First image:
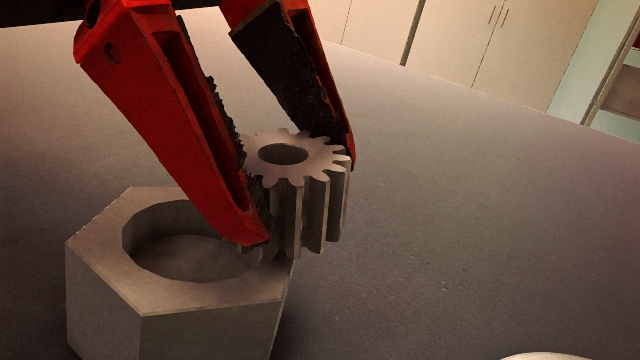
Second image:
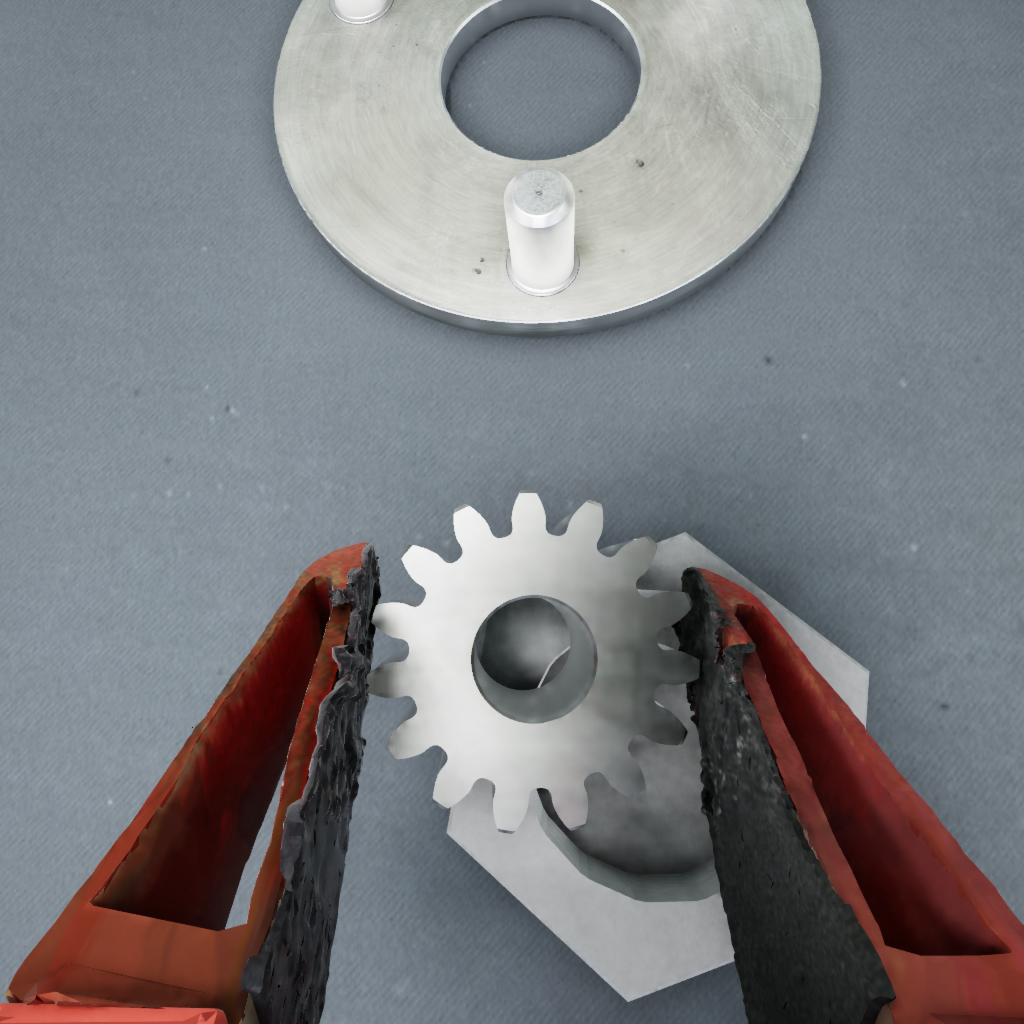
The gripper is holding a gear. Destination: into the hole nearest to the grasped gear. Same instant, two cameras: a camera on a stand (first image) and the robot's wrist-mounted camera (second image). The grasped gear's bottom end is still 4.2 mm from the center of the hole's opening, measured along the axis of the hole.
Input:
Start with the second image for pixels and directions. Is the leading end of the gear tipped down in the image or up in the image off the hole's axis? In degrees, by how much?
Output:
up, 7.1°
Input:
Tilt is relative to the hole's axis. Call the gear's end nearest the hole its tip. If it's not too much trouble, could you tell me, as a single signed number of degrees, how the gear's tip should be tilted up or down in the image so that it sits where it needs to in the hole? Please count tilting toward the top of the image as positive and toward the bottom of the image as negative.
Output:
-7.1°
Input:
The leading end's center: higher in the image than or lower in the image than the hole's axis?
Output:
higher
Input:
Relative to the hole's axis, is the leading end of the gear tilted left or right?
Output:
left
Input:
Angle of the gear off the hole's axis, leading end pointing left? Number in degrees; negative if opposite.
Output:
+6.5
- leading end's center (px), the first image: (281, 221)
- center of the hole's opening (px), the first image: (197, 235)
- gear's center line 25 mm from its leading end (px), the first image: (283, 154)
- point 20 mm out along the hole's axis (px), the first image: (204, 179)
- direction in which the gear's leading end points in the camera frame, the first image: [-0.07, 0.88, 0.48]
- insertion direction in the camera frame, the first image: [-0.23, 0.87, 0.43]
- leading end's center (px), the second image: (523, 641)
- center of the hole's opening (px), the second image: (659, 752)
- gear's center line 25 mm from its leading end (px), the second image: (534, 658)
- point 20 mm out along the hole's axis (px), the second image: (678, 769)
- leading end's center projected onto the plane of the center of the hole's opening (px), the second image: (524, 642)
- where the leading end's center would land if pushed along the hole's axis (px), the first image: (278, 231)
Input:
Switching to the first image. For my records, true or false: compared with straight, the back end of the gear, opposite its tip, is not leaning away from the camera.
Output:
True
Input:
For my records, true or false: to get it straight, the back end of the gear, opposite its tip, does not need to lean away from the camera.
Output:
False
